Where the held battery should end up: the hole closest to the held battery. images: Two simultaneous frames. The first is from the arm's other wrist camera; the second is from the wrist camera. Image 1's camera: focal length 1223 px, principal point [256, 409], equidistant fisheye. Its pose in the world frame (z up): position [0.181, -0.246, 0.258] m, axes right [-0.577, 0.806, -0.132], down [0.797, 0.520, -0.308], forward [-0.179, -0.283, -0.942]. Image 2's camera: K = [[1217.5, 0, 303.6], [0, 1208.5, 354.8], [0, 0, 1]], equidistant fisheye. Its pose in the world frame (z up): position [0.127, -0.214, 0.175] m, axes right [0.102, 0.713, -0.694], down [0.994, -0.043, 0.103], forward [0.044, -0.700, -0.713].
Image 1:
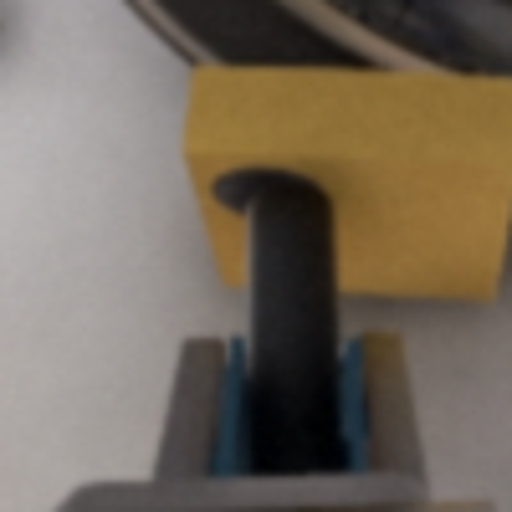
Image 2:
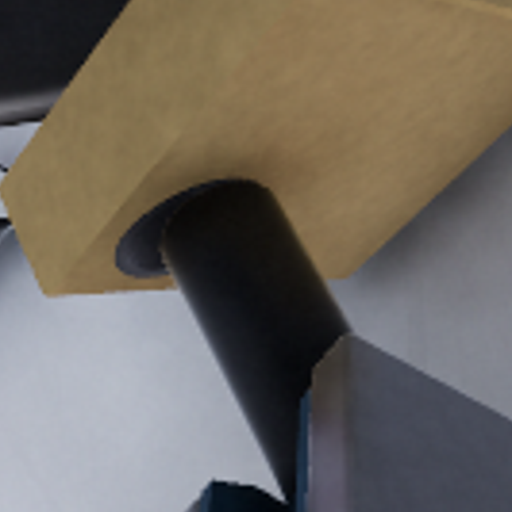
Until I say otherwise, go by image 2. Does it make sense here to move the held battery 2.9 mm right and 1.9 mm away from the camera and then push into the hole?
No. That move goes the wrong way. Swing the held battery's back end 9° away from the camera, pivoting on its leading end. Shift the held battery 2.9 mm left and 1.9 mm away from the camera. Then slide it straight in.
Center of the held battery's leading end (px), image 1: [290, 200]
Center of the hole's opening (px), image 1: [269, 194]
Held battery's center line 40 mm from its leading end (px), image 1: [296, 427]
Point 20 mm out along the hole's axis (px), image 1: [258, 309]
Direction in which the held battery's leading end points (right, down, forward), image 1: [-0.01, -0.91, 0.42]
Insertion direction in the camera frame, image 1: [0.09, -0.95, 0.30]
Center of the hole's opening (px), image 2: [191, 229]
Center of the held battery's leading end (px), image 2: [213, 214]
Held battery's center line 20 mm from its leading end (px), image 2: [288, 354]
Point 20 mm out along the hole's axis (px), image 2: [269, 379]
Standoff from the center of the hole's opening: 0.6 mm
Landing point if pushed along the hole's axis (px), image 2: [211, 211]
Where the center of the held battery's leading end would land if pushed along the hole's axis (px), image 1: [291, 196]
